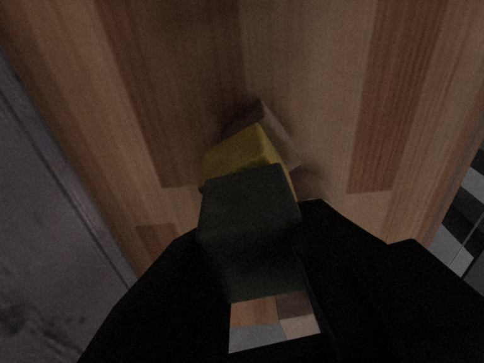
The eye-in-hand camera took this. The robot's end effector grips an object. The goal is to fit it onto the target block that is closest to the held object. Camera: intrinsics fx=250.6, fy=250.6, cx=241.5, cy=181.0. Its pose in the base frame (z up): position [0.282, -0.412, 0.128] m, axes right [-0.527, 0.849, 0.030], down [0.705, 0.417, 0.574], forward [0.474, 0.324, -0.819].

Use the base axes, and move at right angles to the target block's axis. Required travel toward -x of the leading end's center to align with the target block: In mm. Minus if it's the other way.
0.0
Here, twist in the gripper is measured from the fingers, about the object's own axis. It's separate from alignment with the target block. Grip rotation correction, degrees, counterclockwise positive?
+6°
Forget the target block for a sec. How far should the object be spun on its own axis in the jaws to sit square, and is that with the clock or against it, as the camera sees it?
6 degrees against the clock
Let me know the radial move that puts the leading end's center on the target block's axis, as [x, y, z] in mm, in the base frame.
[0.0, 0.0, 0.0]
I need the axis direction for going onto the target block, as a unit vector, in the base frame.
[0.00, 0.00, -1.00]
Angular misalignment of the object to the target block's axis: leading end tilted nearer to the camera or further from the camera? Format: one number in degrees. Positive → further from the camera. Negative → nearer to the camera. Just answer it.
5
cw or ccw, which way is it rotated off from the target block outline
cw
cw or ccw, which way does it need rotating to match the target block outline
ccw
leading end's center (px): [250, 203]
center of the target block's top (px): [249, 199]
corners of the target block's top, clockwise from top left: [195, 190], [264, 152], [300, 207], [238, 236]
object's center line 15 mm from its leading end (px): [253, 232]
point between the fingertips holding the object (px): [257, 240]
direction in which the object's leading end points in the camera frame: [-0.04, -0.50, 0.86]
